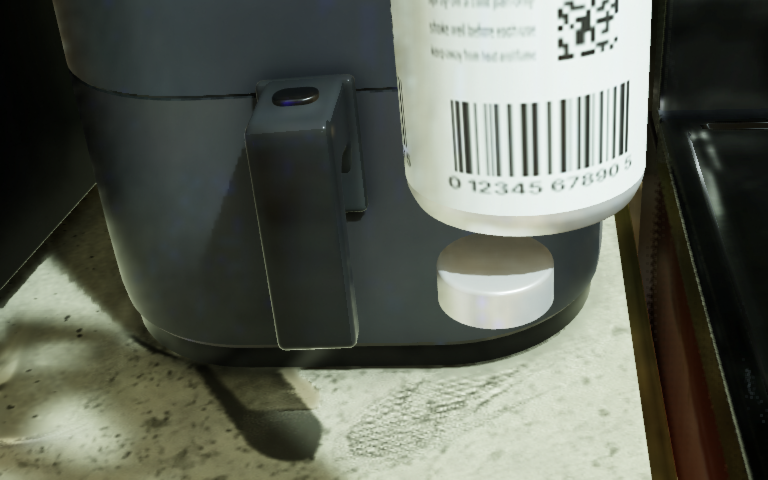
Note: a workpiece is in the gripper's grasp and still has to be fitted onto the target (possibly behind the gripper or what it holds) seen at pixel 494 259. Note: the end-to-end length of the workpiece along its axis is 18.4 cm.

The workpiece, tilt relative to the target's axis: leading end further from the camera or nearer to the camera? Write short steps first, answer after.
Leading end at [523, 186]
30 mm back along its center line: [520, 58]
If it were straight, that would be at [522, 60]
The difference has a component of 2.3 px further from the camera
At about 1.7 px/mm, that's 2.3 / 1.7 = 1.4 mm
Its upper end leans asin(1.4 / 30) = 3° that way, so its leading end points nearer to the camera
Final answer: Nearer
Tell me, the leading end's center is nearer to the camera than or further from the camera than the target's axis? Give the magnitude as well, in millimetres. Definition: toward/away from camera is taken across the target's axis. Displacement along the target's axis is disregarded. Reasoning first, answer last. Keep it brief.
Leading end at [523, 186], target at [494, 259]
Gap along the axis ≈ 11.2 mm
Pushed straight on, it lands at [524, 228]
Its miss has a component of 30.1 px further from the camera
Scale that way ≈ 2.29 px/mm
Offset = 30.1 / 2.29 = 13.1 mm
Final answer: Further, 13.1 mm
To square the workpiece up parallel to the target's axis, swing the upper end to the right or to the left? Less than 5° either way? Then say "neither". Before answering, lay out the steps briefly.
Leading end at [523, 186]
30 mm back along its center line: [520, 58]
If it were straight, that would be at [522, 60]
The difference has a component of 2.4 px to the left
At about 4.78 px/mm, that's 2.4 / 4.78 = 0.5 mm
Its upper end leans asin(0.5 / 30) = 1° that way, so its leading end points to the right
Final answer: neither
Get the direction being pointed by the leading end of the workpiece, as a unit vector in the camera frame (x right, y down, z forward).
[0.09, 0.88, 0.47]
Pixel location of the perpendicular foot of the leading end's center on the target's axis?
[493, 215]
